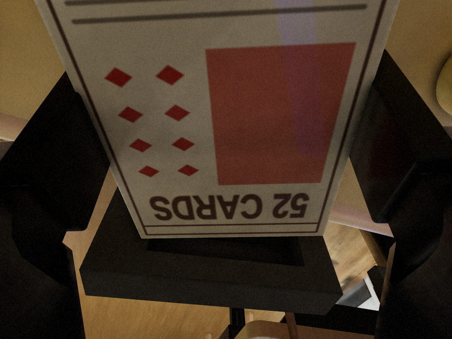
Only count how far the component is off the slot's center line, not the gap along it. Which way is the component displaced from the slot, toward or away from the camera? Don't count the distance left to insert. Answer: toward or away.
toward
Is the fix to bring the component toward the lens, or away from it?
Away from the lens, 2.7 mm.
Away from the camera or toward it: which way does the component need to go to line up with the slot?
away
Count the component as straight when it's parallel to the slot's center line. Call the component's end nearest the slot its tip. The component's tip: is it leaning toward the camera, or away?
away
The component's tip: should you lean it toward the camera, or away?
toward
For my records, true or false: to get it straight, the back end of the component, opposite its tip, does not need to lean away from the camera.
False
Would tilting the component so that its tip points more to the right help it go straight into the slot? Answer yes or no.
no
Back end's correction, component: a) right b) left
a
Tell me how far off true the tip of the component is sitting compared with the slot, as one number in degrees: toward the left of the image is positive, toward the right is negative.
-12.0°
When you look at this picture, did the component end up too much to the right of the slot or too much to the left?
left
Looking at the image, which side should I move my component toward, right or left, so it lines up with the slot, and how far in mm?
Right, 0.7 mm
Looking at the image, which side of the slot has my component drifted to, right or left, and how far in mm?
Left, 0.7 mm
